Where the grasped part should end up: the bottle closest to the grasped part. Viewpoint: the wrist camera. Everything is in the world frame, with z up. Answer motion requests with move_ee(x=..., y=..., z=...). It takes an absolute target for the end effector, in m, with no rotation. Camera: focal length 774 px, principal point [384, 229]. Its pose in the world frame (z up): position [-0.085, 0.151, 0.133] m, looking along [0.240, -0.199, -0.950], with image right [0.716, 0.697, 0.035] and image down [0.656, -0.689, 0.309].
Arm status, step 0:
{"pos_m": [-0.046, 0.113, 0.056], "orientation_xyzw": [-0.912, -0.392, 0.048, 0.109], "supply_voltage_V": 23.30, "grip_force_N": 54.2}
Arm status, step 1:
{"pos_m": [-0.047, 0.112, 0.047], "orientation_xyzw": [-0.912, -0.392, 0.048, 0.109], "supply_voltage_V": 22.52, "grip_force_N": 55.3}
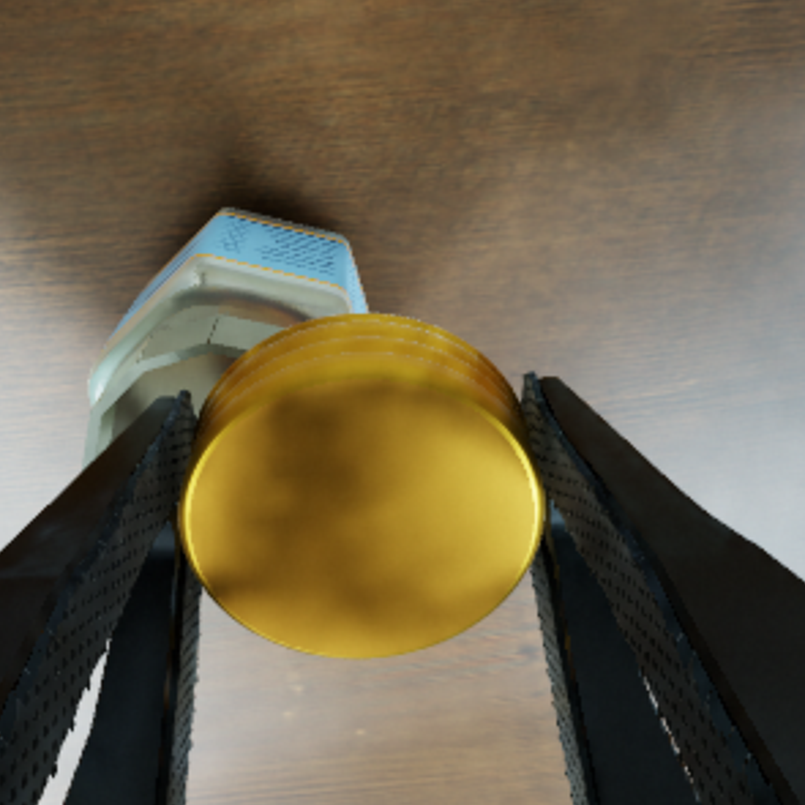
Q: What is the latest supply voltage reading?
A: 22.52 V
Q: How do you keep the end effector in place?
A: move_ee(x=-0.047, y=0.112, z=0.047)
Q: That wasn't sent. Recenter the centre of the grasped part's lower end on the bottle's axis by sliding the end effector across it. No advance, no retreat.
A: move_ee(x=-0.057, y=0.097, z=0.047)
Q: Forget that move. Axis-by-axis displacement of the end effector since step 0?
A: [-0.001, -0.001, -0.009]
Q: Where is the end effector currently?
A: [-0.047, 0.112, 0.047]
